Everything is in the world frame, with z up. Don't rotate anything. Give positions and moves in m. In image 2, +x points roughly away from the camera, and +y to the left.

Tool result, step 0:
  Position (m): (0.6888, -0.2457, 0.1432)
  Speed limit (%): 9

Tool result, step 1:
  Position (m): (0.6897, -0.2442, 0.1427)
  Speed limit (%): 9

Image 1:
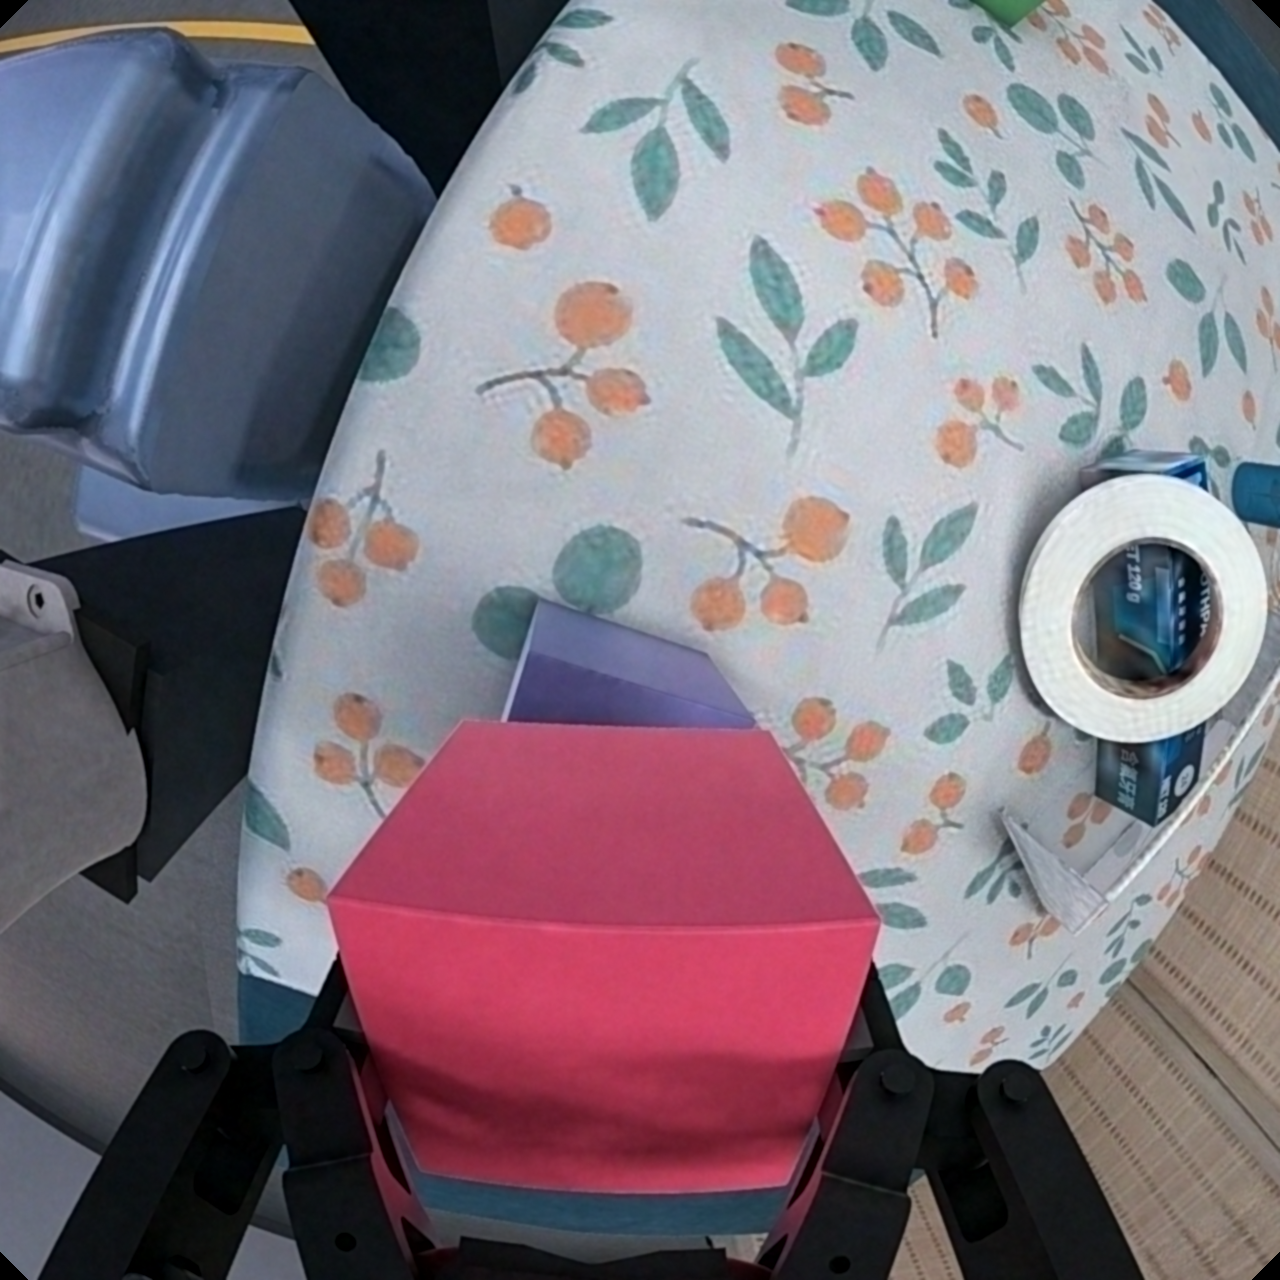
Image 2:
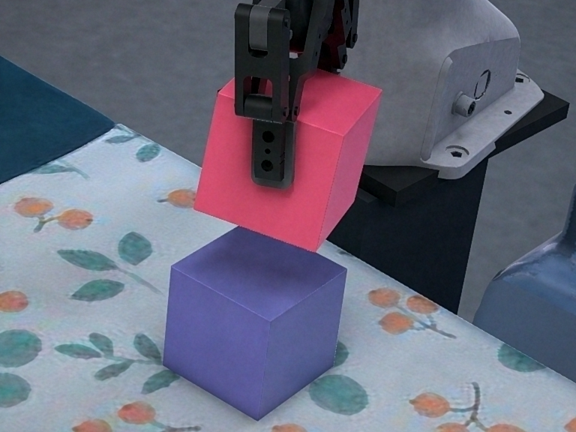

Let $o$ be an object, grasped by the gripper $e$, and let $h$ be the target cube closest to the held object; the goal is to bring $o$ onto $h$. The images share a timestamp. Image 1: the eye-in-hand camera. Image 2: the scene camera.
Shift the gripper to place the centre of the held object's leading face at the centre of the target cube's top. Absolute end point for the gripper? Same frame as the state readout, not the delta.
(0.6895, -0.2400, 0.1015)
